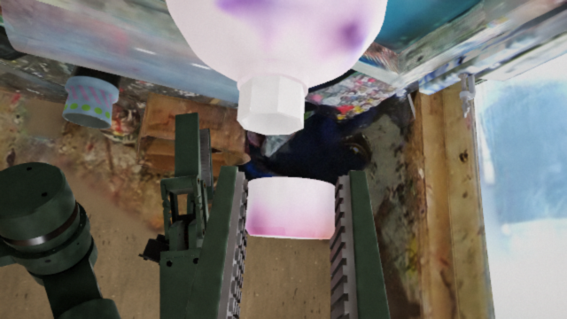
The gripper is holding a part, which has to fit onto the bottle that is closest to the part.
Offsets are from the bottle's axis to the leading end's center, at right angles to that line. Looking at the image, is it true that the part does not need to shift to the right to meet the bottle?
Yes
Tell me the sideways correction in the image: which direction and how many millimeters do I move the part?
Left, 7.9 mm
